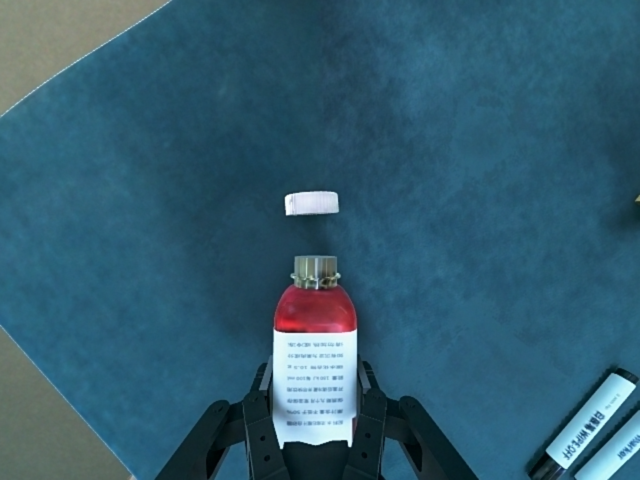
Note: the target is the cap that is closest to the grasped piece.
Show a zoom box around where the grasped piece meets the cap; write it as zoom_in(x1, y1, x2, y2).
zoom_in(200, 160, 450, 410)
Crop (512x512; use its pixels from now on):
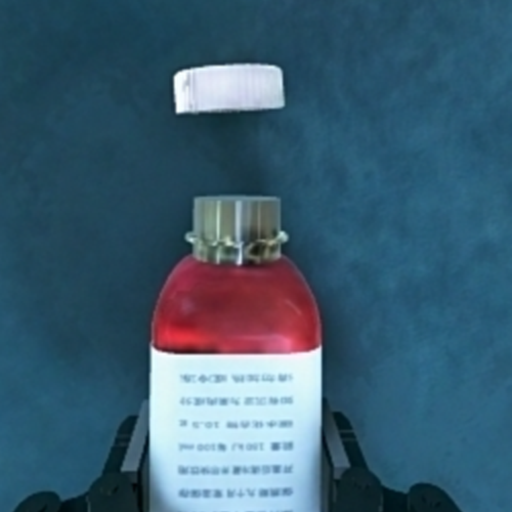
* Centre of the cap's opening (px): (230, 110)
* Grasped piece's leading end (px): (237, 198)
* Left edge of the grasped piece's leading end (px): (194, 197)
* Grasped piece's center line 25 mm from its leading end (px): (236, 263)
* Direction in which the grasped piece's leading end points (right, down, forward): [0.01, -1.00, 0.02]
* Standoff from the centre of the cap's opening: 3.36 cm
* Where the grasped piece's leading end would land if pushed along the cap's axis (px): (231, 110)

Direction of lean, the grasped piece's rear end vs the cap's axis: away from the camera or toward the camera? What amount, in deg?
Toward, 7°

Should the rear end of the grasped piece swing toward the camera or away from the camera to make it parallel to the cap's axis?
Away
